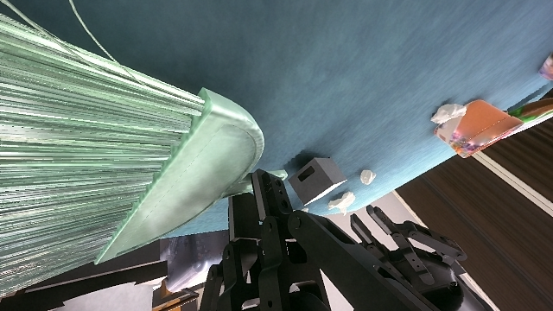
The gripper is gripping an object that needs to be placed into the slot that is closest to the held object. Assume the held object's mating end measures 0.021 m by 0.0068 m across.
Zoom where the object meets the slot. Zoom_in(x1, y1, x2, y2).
zoom_in(210, 110, 340, 240)
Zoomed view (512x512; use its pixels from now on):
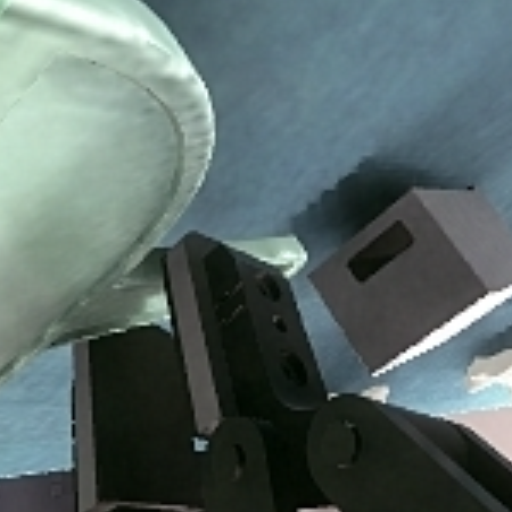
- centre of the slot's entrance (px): (379, 252)
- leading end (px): (287, 263)
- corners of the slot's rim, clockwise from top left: (344, 262), (399, 218), (416, 241), (359, 285)
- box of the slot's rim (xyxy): [344, 218, 416, 285]
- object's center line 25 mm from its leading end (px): (236, 272)
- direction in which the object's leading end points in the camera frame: [0.51, 0.02, 0.86]
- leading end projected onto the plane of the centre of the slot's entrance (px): (334, 257)
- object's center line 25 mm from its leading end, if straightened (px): (231, 271)

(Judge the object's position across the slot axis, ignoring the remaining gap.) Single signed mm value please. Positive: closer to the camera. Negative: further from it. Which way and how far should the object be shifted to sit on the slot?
15.0

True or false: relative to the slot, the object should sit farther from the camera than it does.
False

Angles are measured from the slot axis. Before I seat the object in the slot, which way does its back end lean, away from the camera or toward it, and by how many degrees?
Toward the camera, by 4 degrees.

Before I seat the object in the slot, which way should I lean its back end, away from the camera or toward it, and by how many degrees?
Away from the camera, by 4 degrees.
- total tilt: 4°
